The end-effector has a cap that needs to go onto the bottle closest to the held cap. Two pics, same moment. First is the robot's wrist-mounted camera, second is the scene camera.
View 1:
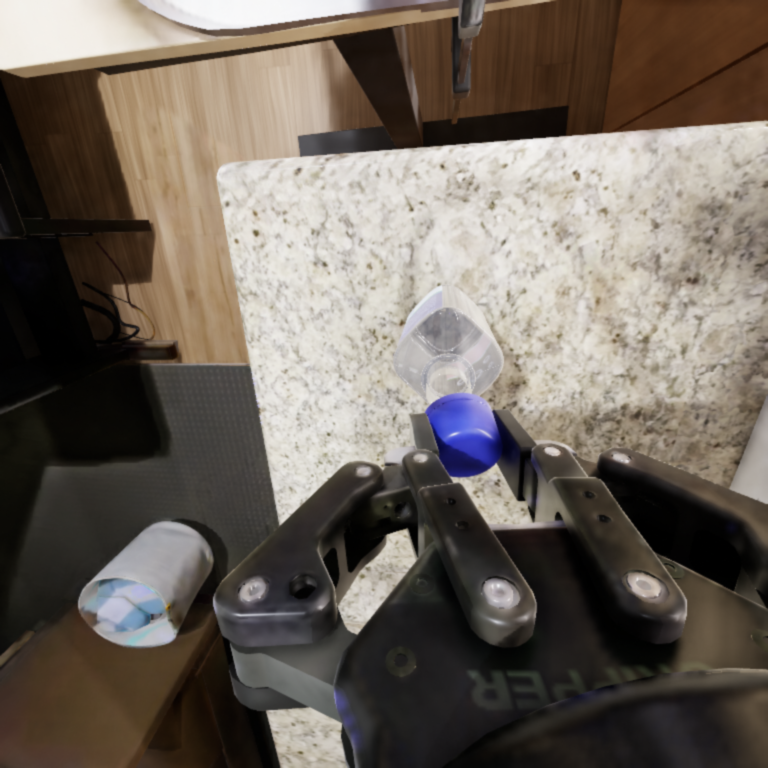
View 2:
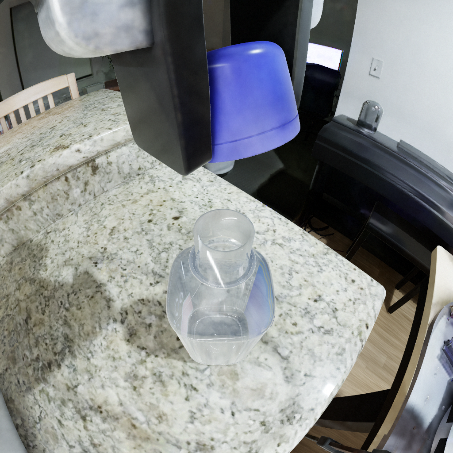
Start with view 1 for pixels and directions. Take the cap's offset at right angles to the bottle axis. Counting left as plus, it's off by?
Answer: -3.2 mm
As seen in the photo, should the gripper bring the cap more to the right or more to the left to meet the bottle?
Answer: It should bring it more to the left.
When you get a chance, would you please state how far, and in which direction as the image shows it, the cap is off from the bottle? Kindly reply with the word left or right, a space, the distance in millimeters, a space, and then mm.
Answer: right 3.2 mm
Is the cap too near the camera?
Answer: Yes
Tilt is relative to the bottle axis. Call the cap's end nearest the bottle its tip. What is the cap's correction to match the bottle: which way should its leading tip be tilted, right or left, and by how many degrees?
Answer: Right, 7 degrees
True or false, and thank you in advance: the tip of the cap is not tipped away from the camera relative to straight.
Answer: True
